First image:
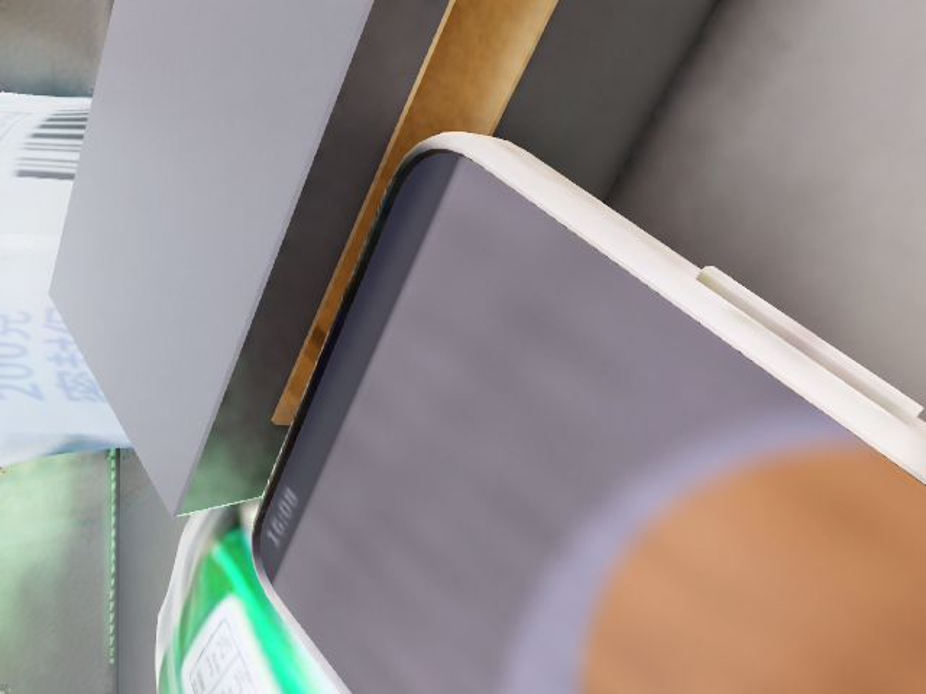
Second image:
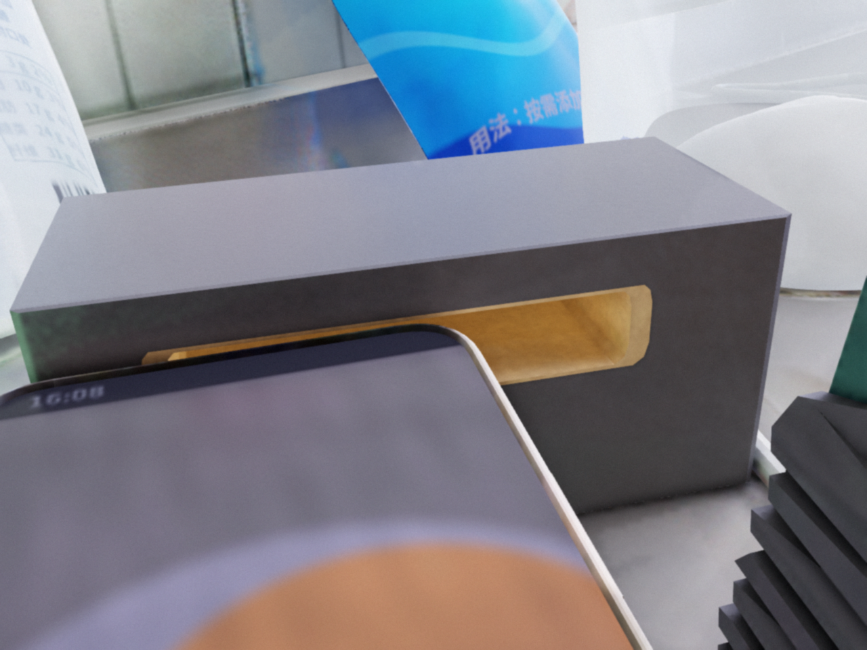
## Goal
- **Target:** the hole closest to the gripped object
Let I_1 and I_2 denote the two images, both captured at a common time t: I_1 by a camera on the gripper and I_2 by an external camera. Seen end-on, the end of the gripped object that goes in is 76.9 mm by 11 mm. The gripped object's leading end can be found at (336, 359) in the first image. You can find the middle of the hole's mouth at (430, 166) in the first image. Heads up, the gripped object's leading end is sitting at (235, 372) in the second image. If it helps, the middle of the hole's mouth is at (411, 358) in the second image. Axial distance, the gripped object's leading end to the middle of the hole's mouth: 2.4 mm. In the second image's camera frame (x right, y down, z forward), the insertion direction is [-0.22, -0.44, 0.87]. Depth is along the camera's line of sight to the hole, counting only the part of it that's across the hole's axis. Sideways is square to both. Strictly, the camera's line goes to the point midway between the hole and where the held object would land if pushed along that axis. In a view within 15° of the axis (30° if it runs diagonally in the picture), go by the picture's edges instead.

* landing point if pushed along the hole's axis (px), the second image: (235, 365)
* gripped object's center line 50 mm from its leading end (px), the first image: (602, 627)
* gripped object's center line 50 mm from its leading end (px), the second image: (267, 611)
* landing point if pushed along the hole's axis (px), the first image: (328, 348)
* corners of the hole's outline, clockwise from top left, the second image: (163, 354), (632, 290), (627, 362), (179, 431)
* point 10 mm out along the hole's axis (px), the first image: (477, 209)
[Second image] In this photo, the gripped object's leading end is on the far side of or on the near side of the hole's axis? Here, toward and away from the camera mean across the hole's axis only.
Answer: near side
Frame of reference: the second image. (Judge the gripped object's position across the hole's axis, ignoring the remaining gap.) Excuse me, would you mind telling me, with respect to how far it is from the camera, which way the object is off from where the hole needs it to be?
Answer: Too near the camera
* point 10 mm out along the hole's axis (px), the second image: (424, 387)
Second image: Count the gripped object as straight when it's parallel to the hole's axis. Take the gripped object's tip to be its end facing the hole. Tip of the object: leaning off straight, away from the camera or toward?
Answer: Toward
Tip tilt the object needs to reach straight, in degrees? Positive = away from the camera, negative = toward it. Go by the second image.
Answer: +5°
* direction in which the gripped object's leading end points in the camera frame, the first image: [-0.66, -0.59, 0.46]
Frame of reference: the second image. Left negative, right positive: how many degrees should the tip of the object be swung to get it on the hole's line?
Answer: 2°
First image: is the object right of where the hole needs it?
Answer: no
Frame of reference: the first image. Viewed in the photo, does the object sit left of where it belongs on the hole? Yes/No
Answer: Yes
